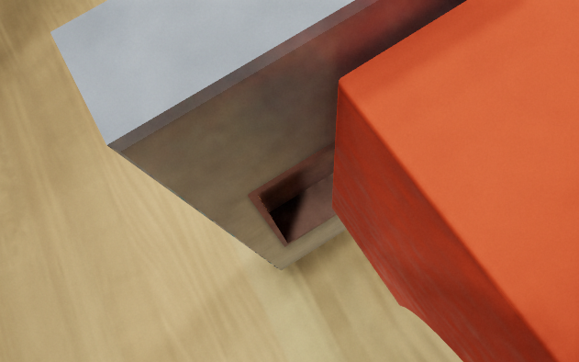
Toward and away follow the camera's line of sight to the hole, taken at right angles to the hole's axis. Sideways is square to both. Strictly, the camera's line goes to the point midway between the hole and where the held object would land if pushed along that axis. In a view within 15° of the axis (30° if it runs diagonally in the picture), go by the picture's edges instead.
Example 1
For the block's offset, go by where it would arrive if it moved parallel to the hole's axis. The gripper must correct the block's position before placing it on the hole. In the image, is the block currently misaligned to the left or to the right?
To the right
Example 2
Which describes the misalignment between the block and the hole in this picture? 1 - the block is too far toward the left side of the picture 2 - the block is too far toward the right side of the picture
2
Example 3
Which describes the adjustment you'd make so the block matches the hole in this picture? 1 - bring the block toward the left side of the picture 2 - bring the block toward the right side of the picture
1
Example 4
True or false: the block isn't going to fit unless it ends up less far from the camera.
False
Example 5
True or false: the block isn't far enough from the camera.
True
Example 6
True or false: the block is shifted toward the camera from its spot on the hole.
True
